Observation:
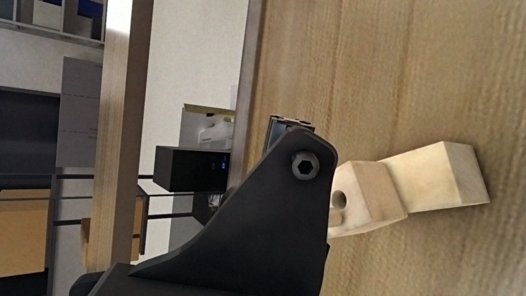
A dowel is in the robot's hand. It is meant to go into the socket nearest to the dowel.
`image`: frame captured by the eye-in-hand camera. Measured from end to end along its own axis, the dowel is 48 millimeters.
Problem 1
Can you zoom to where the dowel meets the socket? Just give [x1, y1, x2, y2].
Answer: [280, 150, 380, 250]
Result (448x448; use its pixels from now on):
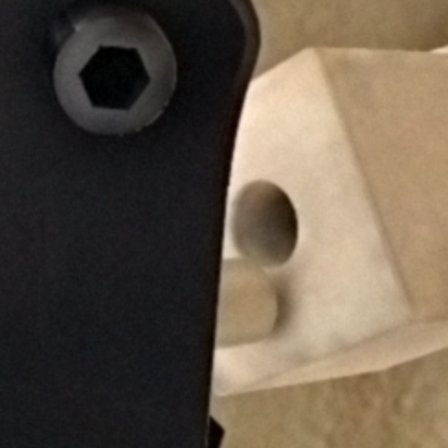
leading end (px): (246, 300)
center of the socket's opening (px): (261, 225)
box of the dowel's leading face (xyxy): [214, 256, 279, 344]
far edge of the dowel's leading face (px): (215, 301)
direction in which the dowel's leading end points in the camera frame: [0.83, 0.04, 0.56]
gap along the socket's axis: 2 mm
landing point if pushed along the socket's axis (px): (256, 299)

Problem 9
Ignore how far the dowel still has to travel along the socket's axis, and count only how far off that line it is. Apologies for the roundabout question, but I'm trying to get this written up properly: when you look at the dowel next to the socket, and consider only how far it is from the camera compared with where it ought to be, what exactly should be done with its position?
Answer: Move it closer to the camera

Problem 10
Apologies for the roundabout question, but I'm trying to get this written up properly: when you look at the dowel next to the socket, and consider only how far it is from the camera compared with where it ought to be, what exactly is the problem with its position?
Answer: It's too far from the camera
